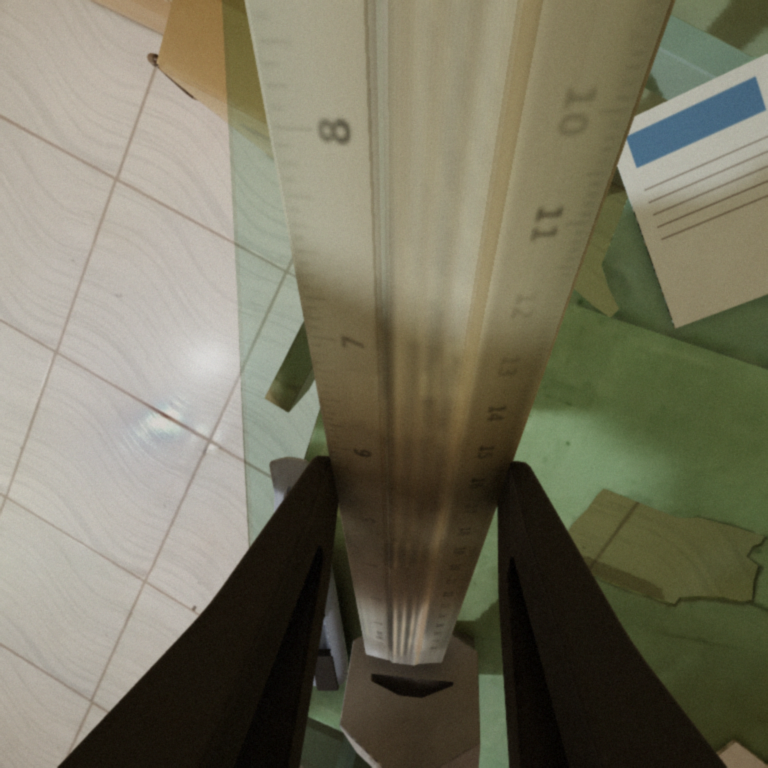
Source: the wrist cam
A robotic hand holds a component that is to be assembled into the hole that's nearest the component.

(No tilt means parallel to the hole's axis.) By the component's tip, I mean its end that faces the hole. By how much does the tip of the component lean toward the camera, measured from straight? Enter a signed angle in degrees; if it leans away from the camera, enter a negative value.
-8.3°

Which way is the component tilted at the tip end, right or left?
Left

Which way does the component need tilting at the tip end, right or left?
Right

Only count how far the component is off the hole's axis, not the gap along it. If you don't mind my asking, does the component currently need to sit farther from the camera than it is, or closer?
closer
